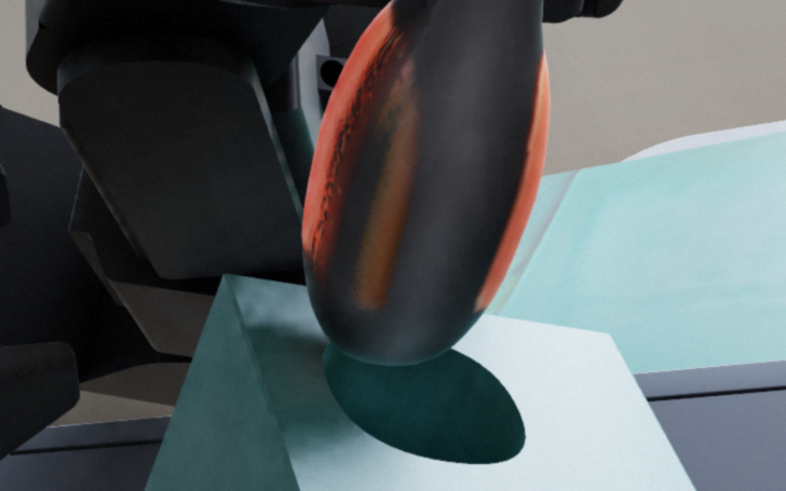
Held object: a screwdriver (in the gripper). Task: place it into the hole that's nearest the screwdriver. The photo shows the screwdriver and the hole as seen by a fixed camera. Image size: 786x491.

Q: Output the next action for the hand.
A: Swing the screwdriver's rear end 5° right and 6° to the far side, pivoting on its leading end. Move the screwdriver 10.3 mm right and 2.9 mm to the near side. Then push it straight in.

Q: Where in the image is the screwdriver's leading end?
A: (376, 337)

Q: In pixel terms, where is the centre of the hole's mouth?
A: (424, 396)

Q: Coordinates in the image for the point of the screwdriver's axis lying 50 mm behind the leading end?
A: (456, 57)

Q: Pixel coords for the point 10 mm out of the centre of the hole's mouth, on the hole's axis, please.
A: (447, 343)

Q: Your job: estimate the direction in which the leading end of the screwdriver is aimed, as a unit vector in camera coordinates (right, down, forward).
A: [-0.24, 0.78, 0.57]

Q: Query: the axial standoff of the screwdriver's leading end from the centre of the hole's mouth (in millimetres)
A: 4.6 mm

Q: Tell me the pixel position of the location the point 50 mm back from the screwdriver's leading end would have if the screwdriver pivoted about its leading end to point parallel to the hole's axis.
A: (493, 54)

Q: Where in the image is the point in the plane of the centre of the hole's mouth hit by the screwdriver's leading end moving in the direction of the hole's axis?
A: (366, 360)
